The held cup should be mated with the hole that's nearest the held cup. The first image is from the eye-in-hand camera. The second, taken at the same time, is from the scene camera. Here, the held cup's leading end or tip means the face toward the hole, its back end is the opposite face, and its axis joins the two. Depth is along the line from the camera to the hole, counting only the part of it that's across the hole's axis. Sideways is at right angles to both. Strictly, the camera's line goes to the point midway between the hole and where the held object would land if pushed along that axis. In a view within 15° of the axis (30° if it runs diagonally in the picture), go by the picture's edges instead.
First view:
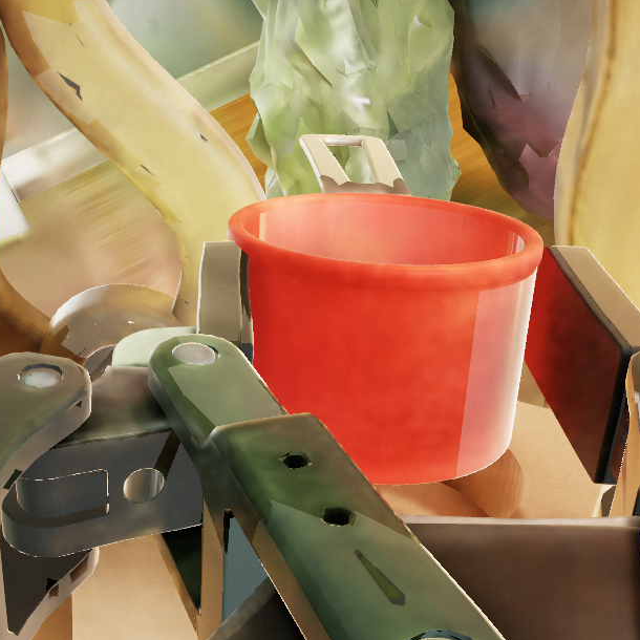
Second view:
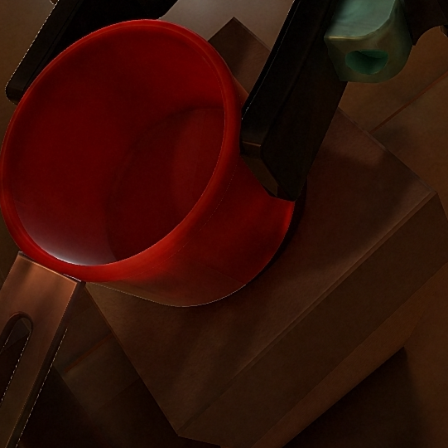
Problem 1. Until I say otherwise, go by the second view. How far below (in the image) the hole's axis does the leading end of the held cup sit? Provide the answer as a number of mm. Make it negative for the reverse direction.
+1.7

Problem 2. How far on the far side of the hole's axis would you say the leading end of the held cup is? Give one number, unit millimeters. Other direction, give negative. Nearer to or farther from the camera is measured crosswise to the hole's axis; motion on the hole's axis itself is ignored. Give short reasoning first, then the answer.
The second view: leading end at [196, 199], hole at [205, 197]
The first view: leading end at [367, 420], hole at [377, 459]
Let g be the gap along the axis, d the offset away from the second view's camera, and s the offset downward in the second view
s ≈ 1.7 mm
In the second view it looks 1.3 mm out along the axis: 0.57 g + 0.82 d - 0.01 s = 1.3
In the first view it looks 6.5 mm out along the axis: 0.86 g - 0.09 d + 0.51 s = 6.5
Solving: g = 6.3 mm, d = -2.7 mm
Answer: -2.7

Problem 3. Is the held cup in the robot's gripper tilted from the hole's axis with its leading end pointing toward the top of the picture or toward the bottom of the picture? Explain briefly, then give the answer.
Leading end at [196, 199]
30 mm back along its center line: [124, 151]
If it were straight, that would be at [128, 138]
The difference has a component of 11.6 px toward the bottom of the picture
At about 5.25 px/mm, that's 11.6 / 5.25 = 2.2 mm
Its back end leans asin(2.2 / 30) = 4° that way, so its leading end points toward the top of the picture
Answer: Up
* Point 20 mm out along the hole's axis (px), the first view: [389, 357]
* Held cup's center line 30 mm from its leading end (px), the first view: [380, 256]
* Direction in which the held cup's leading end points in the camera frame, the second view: [0.37, 0.33, 0.87]
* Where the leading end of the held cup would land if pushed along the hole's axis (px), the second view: [207, 209]
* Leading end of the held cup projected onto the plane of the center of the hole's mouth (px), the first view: [364, 451]

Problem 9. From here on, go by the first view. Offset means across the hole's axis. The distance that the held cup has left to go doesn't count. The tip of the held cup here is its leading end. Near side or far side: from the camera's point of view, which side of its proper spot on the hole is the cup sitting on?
Far side
